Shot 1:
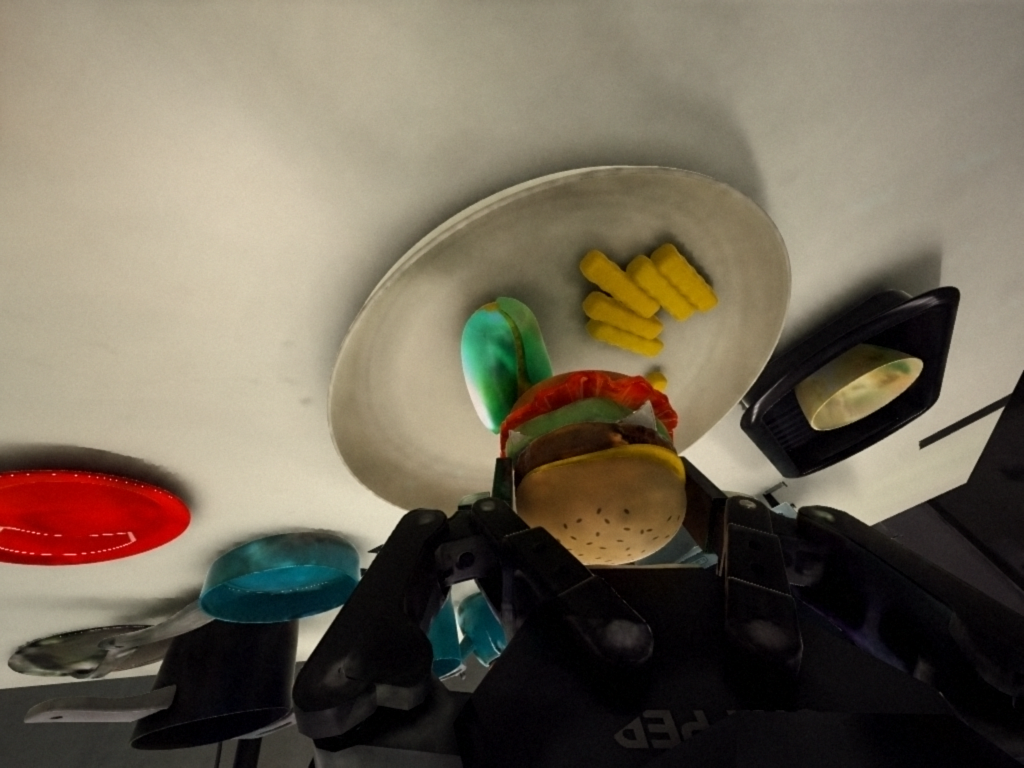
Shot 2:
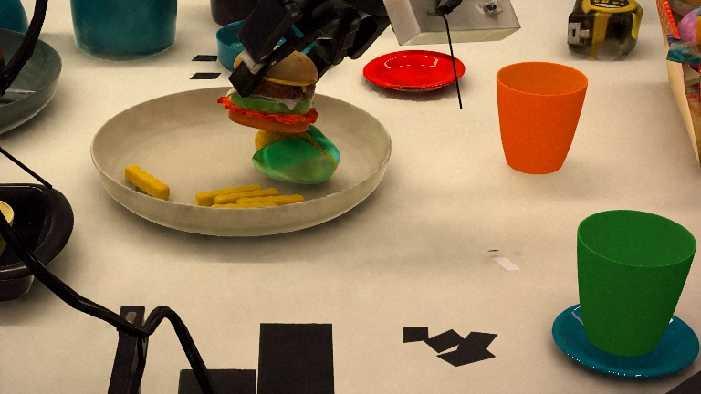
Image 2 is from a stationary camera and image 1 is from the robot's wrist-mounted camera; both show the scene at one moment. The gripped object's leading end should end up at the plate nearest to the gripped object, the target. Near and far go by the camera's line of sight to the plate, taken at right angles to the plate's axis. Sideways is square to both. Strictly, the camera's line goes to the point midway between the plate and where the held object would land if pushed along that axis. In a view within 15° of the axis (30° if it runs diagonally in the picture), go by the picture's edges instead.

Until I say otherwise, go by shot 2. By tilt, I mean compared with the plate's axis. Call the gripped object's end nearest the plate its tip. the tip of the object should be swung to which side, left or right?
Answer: right
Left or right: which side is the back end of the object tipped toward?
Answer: Right
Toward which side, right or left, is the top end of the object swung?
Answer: right
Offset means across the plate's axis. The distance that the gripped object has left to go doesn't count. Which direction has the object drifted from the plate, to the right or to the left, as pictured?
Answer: It has drifted to the right.
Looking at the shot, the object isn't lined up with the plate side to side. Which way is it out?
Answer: Right
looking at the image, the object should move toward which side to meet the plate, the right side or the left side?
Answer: the left side
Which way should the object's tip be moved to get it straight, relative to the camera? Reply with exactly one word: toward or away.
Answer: away
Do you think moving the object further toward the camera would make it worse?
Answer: Yes
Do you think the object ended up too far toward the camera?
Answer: Yes
